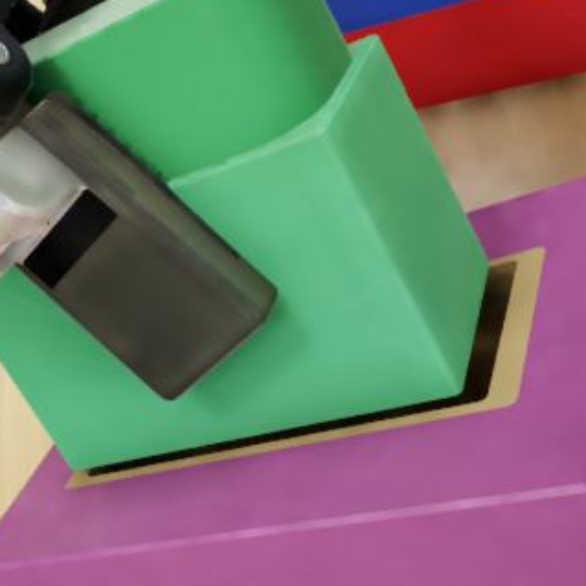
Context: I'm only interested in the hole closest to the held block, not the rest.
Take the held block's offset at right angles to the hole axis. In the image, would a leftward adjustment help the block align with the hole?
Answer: No

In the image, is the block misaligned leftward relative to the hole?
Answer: Yes

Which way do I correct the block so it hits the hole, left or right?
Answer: right

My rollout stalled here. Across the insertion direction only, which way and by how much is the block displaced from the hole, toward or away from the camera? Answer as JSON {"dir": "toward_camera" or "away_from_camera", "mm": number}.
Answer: {"dir": "away_from_camera", "mm": 1.8}

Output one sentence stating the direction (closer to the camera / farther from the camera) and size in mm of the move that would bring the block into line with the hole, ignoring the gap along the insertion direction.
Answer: Move it 1.8 mm closer to the camera.
